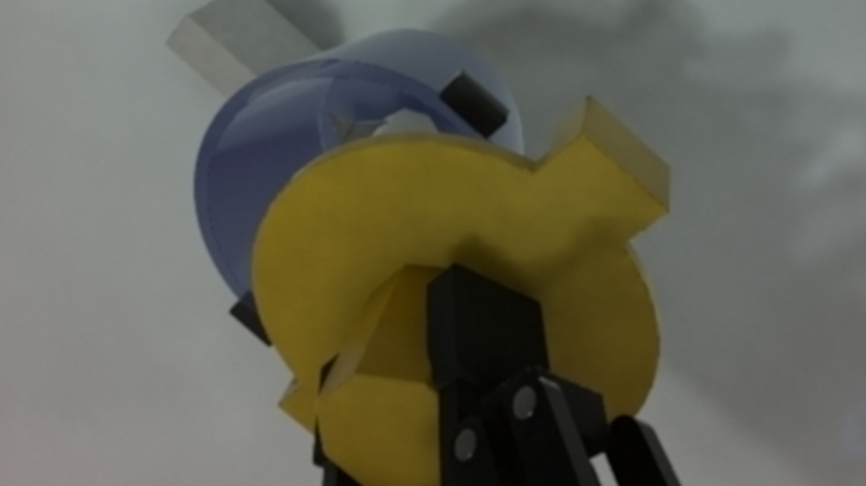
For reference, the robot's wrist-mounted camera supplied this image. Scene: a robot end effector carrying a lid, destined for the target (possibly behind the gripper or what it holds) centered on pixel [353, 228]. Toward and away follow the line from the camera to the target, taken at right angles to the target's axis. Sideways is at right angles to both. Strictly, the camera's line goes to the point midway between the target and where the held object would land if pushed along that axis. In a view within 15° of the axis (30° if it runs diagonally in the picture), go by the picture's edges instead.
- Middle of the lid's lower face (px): (459, 277)
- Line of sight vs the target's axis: 37°
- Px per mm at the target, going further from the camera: 4.3
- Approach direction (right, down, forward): [0.25, -0.35, 0.90]
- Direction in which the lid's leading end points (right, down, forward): [0.27, -0.43, 0.86]
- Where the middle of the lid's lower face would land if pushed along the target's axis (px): (467, 257)
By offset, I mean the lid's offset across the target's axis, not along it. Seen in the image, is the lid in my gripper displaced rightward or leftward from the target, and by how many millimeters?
Rightward, 21 mm
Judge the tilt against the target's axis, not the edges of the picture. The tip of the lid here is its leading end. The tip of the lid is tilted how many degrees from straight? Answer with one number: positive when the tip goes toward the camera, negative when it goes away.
+5°
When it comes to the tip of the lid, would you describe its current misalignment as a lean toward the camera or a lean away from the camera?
Toward
